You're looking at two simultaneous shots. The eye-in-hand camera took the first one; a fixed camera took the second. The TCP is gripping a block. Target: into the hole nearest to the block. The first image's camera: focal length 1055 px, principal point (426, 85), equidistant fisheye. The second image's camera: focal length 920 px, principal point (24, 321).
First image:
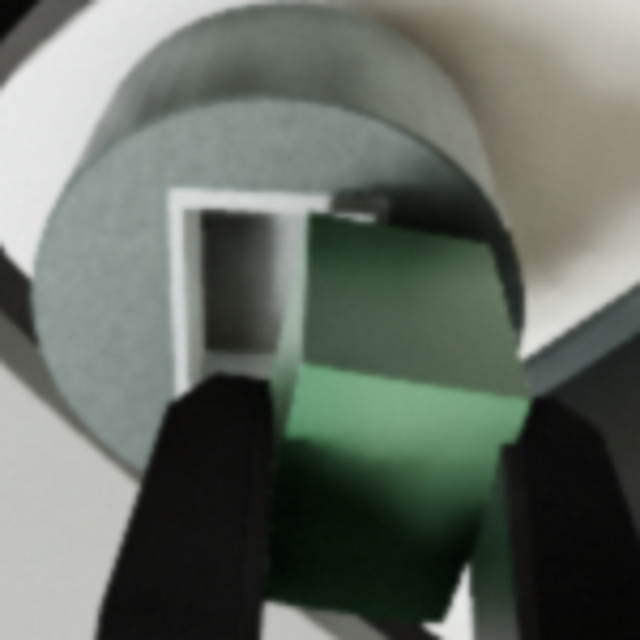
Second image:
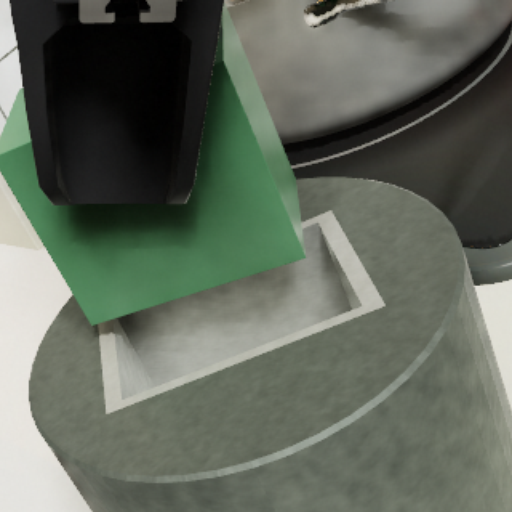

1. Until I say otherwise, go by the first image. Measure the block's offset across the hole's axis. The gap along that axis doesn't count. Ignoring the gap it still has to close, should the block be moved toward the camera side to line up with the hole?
No
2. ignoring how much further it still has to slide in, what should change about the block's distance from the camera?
make it farther
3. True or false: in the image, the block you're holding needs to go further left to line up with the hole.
True
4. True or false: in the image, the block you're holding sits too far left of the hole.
False
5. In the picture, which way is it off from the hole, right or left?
right
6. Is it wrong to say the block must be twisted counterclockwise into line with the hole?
No
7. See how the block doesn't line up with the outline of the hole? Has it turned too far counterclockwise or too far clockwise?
clockwise
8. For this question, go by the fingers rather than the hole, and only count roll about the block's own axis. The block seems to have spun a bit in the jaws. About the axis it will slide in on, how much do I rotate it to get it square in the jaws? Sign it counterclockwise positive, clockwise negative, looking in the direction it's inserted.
7°
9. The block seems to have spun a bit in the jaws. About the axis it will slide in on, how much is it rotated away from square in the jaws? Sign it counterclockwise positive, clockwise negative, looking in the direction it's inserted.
-7°
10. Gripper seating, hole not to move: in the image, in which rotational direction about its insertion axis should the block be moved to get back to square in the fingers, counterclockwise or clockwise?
Counterclockwise
